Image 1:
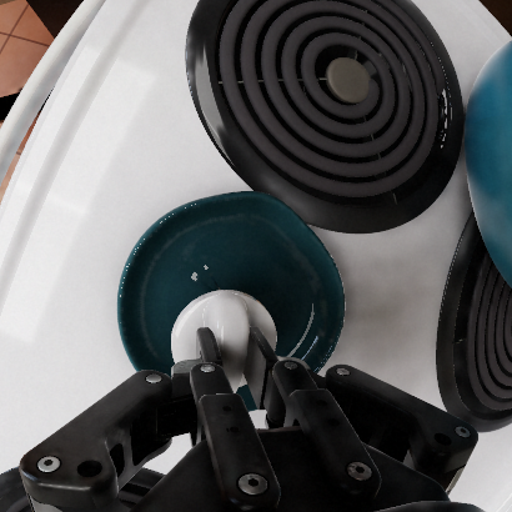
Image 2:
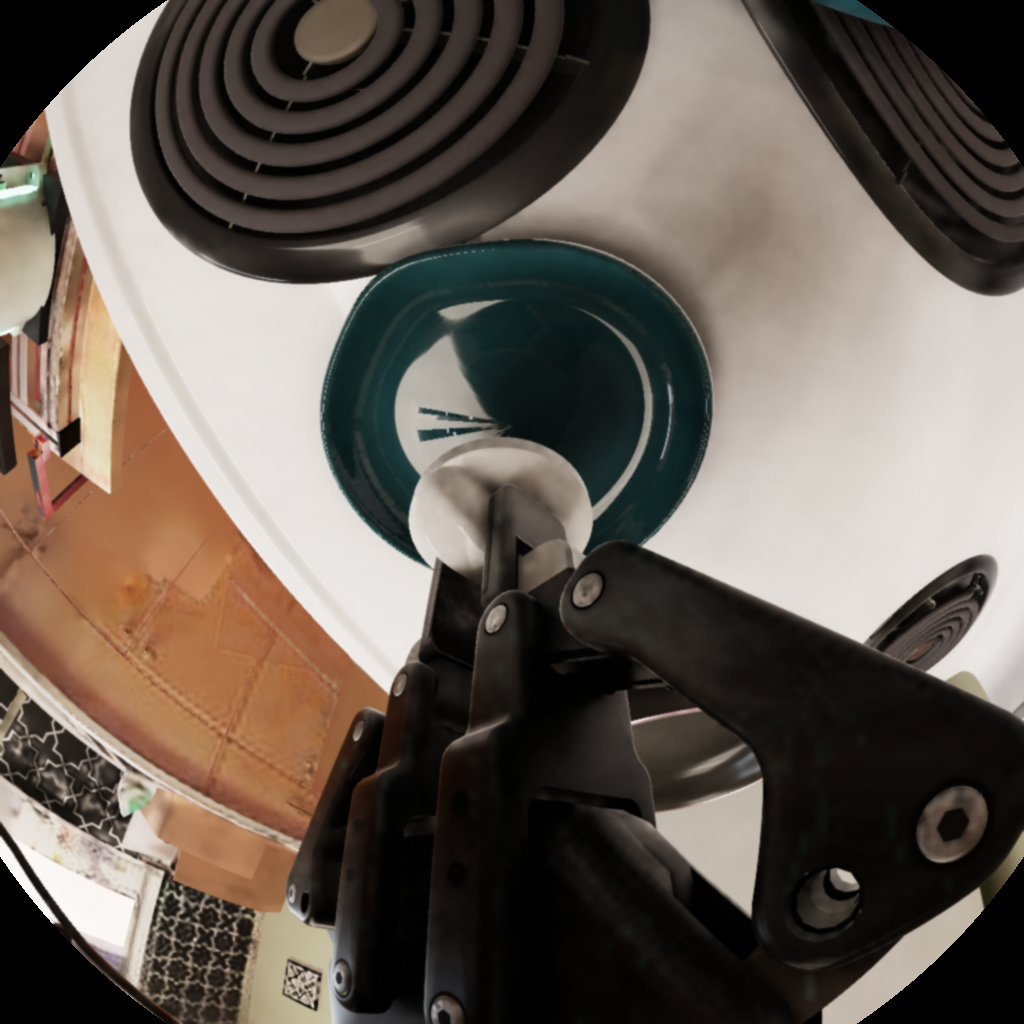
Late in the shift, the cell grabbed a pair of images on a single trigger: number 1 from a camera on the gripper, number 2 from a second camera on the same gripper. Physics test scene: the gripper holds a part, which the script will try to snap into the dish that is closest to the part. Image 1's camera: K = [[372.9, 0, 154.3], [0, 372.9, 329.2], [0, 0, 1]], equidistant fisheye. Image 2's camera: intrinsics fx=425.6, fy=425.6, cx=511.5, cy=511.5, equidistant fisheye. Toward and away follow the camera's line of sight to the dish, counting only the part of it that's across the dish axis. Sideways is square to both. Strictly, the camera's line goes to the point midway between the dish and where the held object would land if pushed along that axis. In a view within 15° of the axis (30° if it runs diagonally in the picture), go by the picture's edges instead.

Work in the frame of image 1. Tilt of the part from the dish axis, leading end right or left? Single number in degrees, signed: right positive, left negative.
0
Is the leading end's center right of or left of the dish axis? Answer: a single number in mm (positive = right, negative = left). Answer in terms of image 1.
-12
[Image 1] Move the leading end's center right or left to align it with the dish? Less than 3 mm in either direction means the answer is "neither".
Right
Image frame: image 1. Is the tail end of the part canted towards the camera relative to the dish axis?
No
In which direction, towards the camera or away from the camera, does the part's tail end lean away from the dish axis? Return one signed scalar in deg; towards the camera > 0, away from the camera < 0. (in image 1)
-4
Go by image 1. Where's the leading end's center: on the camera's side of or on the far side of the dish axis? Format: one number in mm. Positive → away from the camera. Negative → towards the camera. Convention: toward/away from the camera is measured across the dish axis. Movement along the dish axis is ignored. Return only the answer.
0
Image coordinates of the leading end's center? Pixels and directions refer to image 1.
(223, 340)
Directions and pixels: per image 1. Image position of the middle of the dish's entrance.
(238, 314)
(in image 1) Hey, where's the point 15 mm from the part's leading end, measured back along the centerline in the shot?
(229, 354)
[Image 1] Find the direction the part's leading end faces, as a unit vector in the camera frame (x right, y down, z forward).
[-0.01, -0.39, 0.92]
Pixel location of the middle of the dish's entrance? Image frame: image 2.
(513, 444)
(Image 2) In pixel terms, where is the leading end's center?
(500, 517)
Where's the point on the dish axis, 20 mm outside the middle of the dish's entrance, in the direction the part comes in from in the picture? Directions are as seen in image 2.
(510, 478)
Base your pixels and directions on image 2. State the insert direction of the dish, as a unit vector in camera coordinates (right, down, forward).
[0.04, -0.59, 0.81]
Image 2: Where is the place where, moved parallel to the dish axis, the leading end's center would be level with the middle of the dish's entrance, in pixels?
(504, 477)
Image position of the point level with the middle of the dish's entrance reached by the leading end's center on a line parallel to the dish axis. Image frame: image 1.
(217, 325)
